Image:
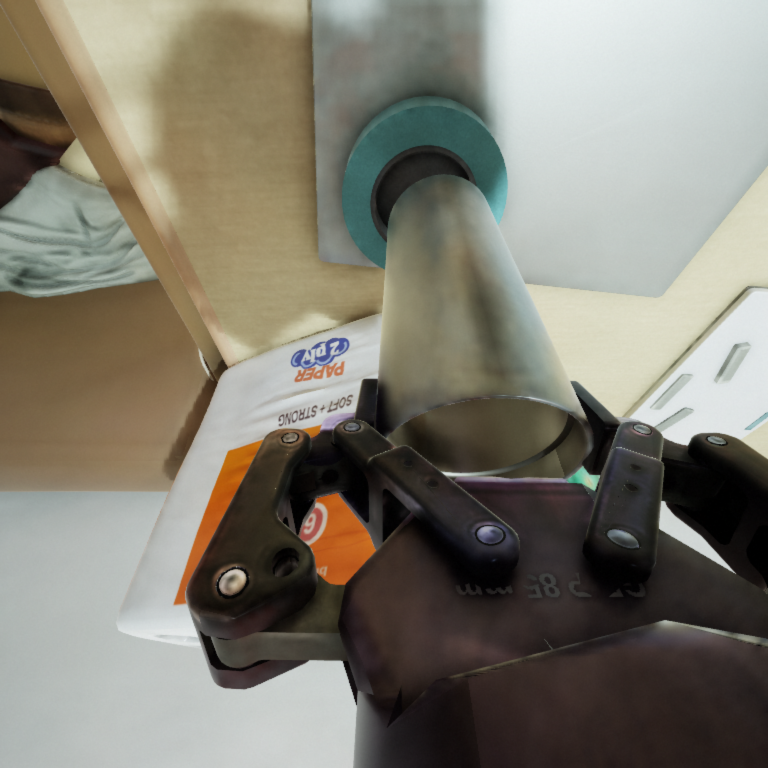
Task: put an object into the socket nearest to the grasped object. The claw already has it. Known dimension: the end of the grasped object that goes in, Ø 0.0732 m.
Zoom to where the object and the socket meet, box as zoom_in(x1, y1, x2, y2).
zoom_in(160, 100, 590, 530)
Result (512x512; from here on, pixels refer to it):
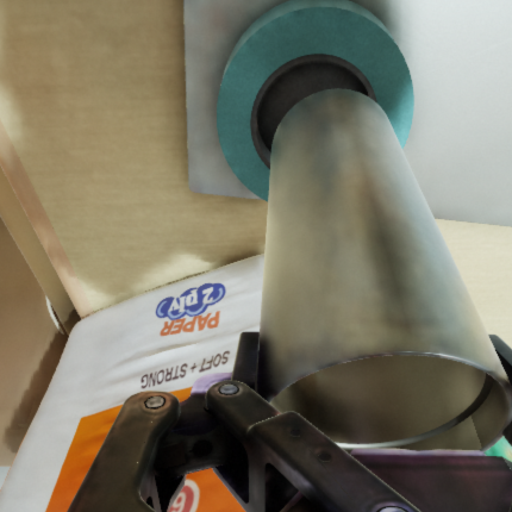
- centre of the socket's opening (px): (313, 126)
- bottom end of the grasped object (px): (331, 152)
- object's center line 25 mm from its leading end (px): (334, 173)
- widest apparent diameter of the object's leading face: 125 px
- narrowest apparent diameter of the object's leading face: 113 px
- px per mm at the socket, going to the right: 1.6
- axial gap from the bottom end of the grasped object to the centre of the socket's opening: 29.5 mm
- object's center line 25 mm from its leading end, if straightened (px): (334, 173)
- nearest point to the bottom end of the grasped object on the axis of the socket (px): (316, 147)
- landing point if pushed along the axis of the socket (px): (327, 131)
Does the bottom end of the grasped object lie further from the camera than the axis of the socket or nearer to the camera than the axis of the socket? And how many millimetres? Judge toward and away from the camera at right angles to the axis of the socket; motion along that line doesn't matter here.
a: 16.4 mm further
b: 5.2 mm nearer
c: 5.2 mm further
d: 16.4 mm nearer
c
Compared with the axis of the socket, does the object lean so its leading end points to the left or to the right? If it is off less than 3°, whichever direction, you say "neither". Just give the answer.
neither
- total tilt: 0°
